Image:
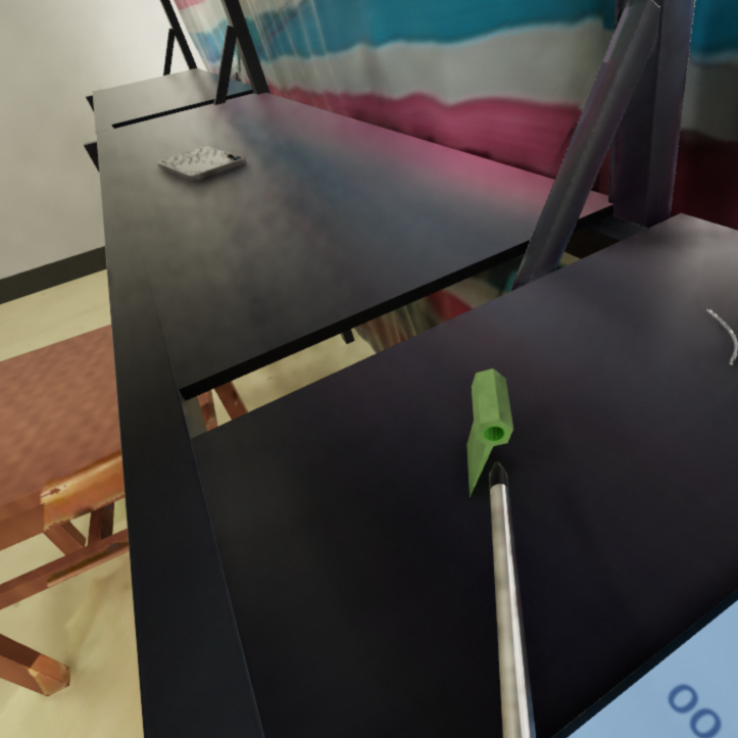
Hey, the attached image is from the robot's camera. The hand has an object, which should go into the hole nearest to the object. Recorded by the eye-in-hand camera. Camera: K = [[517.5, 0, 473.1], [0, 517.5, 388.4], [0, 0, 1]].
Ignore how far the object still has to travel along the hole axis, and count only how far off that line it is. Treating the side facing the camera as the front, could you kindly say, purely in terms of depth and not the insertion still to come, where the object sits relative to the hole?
In front of it
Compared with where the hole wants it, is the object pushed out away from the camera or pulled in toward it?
Pulled in
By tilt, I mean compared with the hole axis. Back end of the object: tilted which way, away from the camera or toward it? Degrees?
Toward the camera, 15.4°
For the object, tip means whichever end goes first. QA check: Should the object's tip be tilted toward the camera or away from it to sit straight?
The tip should be tilted 15.4° toward the camera.
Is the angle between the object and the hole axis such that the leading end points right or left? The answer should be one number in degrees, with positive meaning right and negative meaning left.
1.0
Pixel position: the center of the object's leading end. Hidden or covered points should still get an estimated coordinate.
[497, 463]
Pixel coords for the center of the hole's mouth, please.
[494, 433]
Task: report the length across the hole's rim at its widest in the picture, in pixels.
20 px
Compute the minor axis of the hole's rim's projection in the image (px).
14 px
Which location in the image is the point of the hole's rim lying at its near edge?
[493, 426]
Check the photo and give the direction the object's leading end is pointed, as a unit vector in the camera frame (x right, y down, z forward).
[0.00, -0.41, 0.91]
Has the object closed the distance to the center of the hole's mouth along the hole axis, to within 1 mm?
no
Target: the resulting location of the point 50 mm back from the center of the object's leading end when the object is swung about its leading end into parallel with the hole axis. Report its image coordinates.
[513, 607]
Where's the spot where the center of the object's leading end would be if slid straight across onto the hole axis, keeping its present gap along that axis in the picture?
[498, 474]
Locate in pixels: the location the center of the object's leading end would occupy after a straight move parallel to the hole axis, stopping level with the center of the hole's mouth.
[492, 422]
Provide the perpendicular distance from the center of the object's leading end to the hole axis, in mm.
5.6 mm
